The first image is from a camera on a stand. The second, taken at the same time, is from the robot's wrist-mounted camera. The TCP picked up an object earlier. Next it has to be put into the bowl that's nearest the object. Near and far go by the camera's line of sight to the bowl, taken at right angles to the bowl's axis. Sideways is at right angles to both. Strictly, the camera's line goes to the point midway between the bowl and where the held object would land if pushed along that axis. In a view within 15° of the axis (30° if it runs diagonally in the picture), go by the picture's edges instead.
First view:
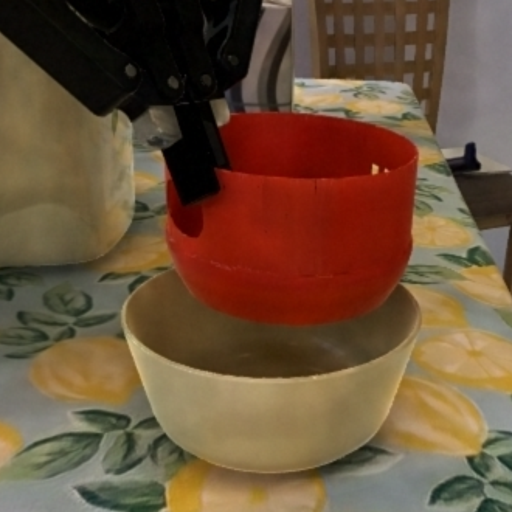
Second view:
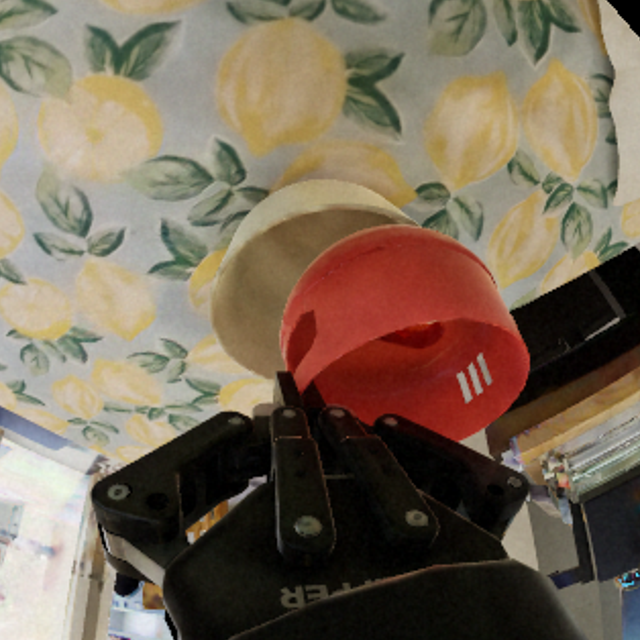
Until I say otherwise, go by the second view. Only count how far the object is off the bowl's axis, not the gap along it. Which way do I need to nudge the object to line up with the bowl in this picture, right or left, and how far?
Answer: Left, 29.4 mm
